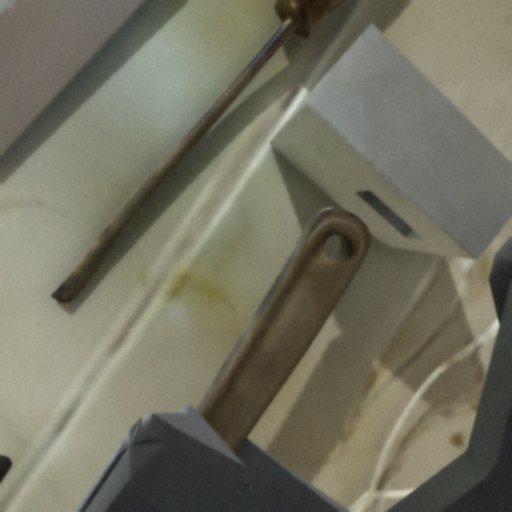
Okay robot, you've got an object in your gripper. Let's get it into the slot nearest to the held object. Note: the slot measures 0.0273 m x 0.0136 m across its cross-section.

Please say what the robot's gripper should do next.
Swing the object's rear end 6° left and 3° to the near side, pivoting on its leading end. Move the object 10 mm right and 12 mm to the far side. Then push it straight in.
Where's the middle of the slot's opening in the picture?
(388, 215)
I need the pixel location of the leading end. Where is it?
(352, 215)
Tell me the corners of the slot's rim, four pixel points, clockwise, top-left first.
(354, 192), (369, 190), (424, 239), (405, 237)
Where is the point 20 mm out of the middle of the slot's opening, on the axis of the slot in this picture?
(354, 257)
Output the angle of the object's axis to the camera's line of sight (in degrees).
79
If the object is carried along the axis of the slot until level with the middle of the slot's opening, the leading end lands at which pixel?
(372, 190)
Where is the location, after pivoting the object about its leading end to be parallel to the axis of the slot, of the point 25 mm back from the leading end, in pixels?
(306, 271)
